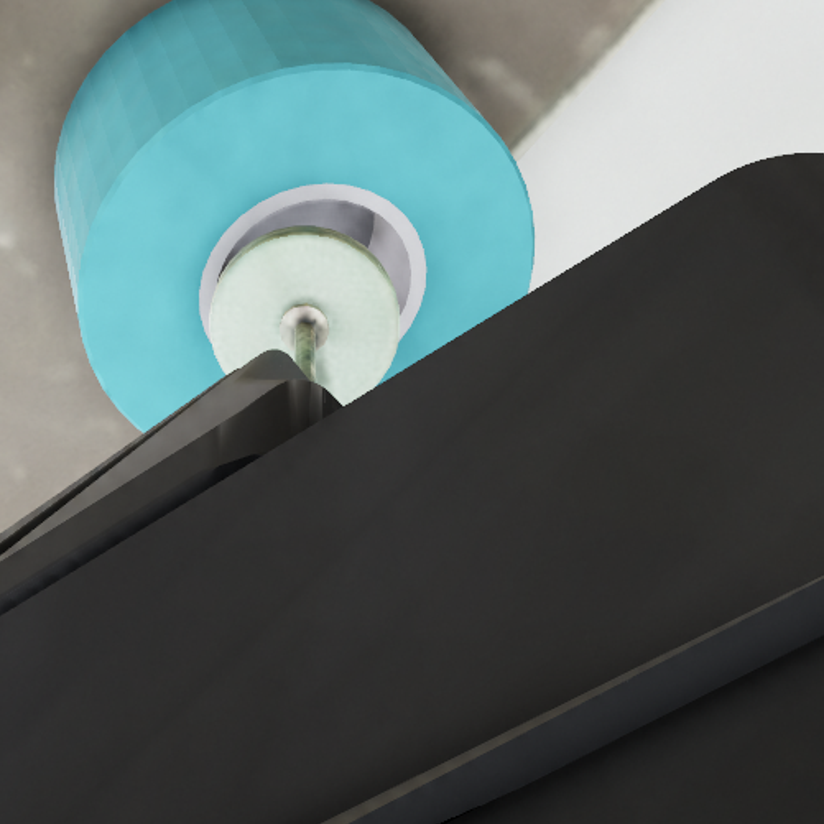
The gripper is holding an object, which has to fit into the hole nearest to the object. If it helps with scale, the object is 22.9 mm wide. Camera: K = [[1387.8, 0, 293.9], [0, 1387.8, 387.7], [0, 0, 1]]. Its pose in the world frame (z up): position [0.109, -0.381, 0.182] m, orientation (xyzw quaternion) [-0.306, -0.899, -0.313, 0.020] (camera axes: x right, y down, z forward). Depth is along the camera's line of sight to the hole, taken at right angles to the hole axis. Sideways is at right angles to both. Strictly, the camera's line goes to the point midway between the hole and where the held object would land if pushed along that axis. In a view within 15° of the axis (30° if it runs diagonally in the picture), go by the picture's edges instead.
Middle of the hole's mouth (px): (314,290)
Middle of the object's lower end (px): (305,316)
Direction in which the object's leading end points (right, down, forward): [0.04, -0.33, 0.94]
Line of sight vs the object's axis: 16°
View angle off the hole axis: 33°
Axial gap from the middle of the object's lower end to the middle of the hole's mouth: 0.45 cm
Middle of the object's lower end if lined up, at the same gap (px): (323,308)
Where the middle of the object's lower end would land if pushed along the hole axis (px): (296,297)

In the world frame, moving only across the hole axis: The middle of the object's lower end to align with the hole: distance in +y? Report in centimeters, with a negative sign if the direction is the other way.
0.07

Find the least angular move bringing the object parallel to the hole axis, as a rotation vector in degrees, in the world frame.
[-21, -4, 0]

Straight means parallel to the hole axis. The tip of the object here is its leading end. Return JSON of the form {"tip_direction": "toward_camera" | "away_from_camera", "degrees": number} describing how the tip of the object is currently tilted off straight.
{"tip_direction": "away_from_camera", "degrees": 20}

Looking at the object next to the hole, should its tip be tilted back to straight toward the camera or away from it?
Its tip should be tilted back toward the camera.

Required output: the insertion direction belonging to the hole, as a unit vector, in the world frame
[0.00, 0.00, -1.00]

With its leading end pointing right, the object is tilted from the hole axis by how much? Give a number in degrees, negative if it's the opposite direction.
8

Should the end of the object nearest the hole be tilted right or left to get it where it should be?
left
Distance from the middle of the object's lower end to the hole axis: 0.24 cm
